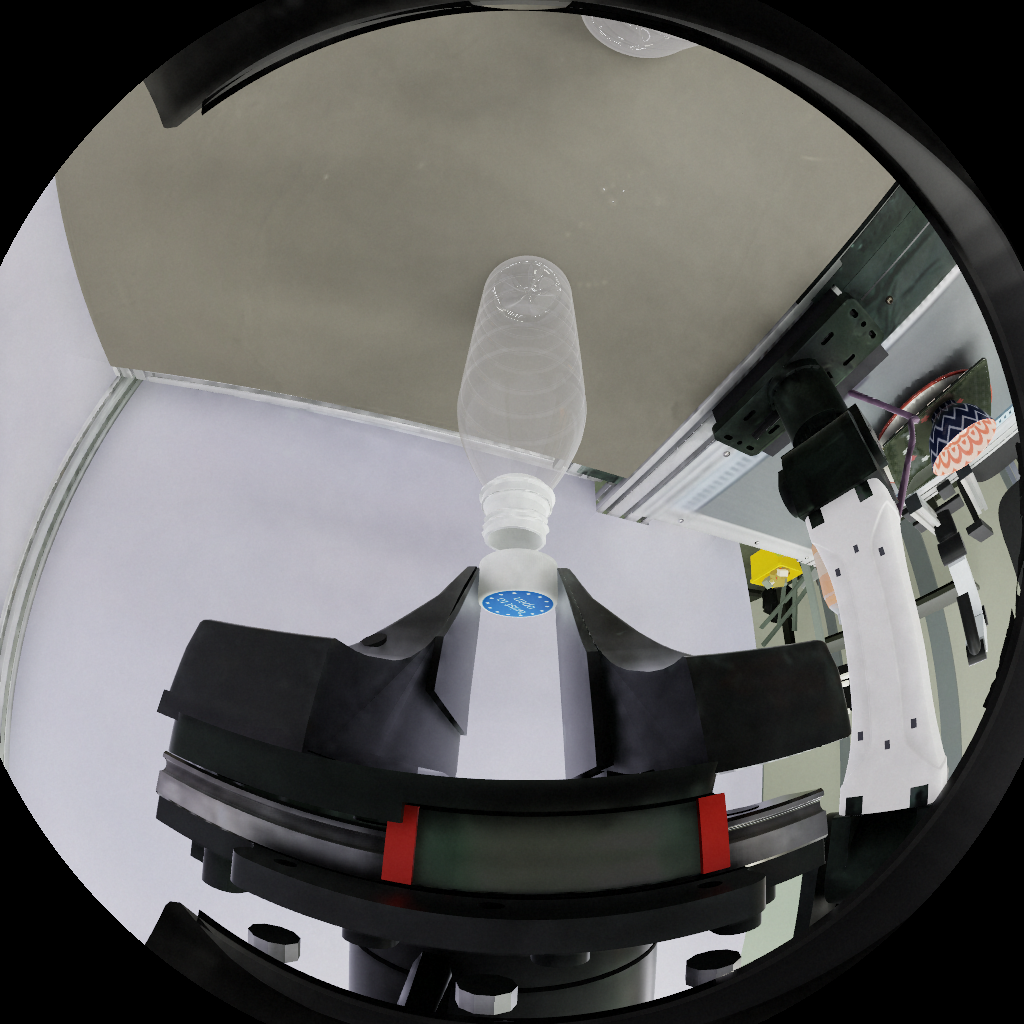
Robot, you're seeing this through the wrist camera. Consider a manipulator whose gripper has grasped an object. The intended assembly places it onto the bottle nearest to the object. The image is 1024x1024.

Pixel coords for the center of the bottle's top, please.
(514, 541)
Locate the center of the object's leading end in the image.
(518, 567)
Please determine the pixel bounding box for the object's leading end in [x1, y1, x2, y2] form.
[479, 548, 557, 584]
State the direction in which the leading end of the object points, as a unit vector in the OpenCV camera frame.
[0.03, -0.81, 0.58]
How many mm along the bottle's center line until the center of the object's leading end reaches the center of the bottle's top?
11.1 mm
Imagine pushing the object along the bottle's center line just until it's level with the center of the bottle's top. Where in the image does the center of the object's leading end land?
(519, 542)
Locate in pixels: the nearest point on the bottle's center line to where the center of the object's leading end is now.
(513, 567)
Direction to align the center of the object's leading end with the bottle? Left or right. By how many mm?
left, 2.0 mm
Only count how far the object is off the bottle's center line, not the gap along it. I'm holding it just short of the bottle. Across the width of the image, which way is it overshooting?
To the right.
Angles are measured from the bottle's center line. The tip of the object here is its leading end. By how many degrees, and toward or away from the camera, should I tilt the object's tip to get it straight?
5 degrees, toward the camera.
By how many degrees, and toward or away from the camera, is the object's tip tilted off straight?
5 degrees, away from the camera.
